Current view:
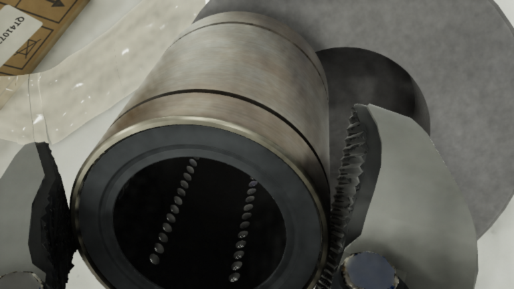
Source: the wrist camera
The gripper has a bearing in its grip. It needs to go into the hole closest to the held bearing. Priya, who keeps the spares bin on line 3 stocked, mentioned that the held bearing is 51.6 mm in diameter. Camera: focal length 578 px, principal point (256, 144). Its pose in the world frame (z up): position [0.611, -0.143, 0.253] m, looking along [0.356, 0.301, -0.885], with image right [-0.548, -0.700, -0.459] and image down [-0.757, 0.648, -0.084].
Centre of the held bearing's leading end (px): (241, 95)
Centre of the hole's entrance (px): (342, 132)
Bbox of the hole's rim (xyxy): [257, 47, 430, 209]
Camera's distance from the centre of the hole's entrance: 18.2 cm
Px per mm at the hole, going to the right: 3.2
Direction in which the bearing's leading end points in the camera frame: [0.10, -0.47, 0.88]
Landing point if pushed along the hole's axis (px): (244, 91)
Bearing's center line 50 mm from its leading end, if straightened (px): (210, 149)

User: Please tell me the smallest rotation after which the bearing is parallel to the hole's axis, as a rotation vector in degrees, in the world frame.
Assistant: [5, 7, 3]

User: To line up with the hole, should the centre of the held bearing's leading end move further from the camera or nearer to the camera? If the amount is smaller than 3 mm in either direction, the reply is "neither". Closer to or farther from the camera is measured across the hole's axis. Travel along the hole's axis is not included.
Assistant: Further

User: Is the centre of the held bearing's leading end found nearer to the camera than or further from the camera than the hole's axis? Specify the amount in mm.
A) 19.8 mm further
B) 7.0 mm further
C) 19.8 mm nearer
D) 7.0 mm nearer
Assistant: D

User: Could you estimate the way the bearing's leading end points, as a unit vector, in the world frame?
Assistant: [0.61, -0.11, -0.78]

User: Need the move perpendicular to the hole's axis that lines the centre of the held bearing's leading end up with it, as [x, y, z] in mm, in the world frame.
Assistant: [-26.2, -12.9, -15.7]

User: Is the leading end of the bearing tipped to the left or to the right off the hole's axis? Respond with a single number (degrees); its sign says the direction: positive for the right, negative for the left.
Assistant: -2.1

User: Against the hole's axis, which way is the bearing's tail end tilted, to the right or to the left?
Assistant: Right

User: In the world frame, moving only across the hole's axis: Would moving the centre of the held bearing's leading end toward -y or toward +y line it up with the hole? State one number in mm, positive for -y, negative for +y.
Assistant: 12.9

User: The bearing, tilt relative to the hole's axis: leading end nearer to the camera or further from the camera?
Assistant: Nearer

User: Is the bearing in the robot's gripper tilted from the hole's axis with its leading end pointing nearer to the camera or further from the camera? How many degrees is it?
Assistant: Nearer, 9.2°
